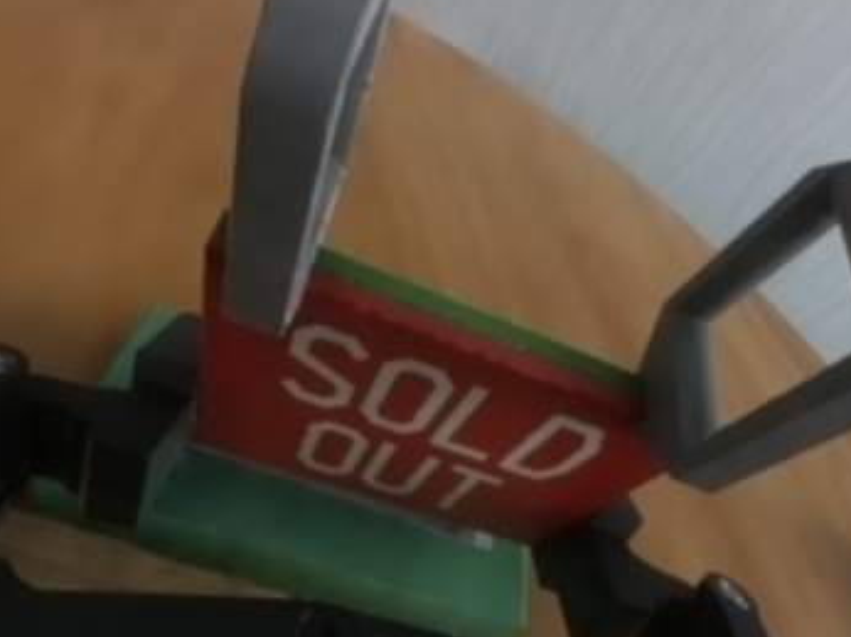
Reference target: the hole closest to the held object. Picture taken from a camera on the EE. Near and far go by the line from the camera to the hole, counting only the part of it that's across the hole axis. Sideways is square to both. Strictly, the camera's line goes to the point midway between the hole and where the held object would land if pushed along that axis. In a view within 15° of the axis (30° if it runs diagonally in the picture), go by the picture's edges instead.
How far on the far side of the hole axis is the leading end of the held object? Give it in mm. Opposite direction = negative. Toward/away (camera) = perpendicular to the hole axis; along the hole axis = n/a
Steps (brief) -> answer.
Bottom at [378, 483], hole at [332, 477]
Gap along the axis ≈ 8.3 mm
Pushed straight in, it lands at [362, 506]
Its miss has a component of 9.2 px toward the camera
Scale that way ≈ 4.61 px/mm
Offset = 9.2 / 4.61 = 2.0 mm
=> -2.0
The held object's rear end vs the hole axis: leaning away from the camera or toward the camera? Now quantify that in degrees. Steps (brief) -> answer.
Bottom at [378, 483]
50 mm back along its center line: [530, 284]
If it were straight, that would be at [549, 239]
The difference has a component of 40.7 px toward the camera
At about 5.0 px/mm, that's 40.7 / 5.0 = 8.1 mm
Its rear end leans asin(8.1 / 50) = 9° that way, so its bottom points away from the camera
=> toward, 9°
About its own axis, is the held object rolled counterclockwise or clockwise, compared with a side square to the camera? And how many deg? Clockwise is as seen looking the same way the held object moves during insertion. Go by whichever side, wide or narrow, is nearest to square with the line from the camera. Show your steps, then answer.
Across its bottom, its midline runs from [204, 428] to [530, 532]
Square to the camera, that would run from [239, 378] to [514, 587]
So it's rolled about 22° counterclockwise
=> counterclockwise, 22°
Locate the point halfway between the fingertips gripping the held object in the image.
[394, 445]
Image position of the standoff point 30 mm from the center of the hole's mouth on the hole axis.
[393, 370]
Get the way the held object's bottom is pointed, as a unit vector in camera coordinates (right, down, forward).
[-0.34, 0.41, 0.85]
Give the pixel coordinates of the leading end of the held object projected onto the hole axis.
[346, 452]
